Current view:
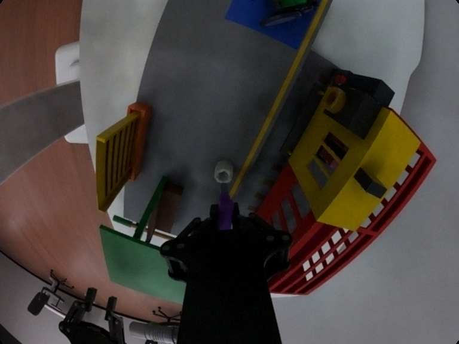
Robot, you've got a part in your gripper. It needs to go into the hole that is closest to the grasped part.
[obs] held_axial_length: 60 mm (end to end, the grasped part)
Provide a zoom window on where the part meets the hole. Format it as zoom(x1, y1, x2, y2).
zoom(180, 130, 280, 230)
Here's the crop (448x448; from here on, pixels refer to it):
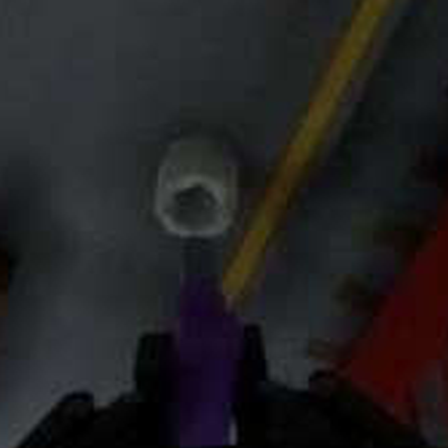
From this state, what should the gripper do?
Swing the part's rear end 3 degrees left, pivoting on its leading end. Shift the part 7.2 mm away from the camera. Then guide it straight in.
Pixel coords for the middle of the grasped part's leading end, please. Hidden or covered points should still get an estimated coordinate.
[197, 244]
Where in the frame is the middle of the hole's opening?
[195, 208]
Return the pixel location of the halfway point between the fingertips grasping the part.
[202, 366]
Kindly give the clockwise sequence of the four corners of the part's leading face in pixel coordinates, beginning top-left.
[184, 232], [211, 233], [209, 255], [183, 254]
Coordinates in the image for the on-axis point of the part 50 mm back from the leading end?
[202, 377]
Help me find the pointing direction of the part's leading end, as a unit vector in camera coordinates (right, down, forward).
[-0.05, -0.50, 0.86]
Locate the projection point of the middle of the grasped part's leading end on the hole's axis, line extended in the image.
[191, 266]
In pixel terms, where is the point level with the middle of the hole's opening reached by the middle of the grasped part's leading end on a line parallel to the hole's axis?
[200, 187]
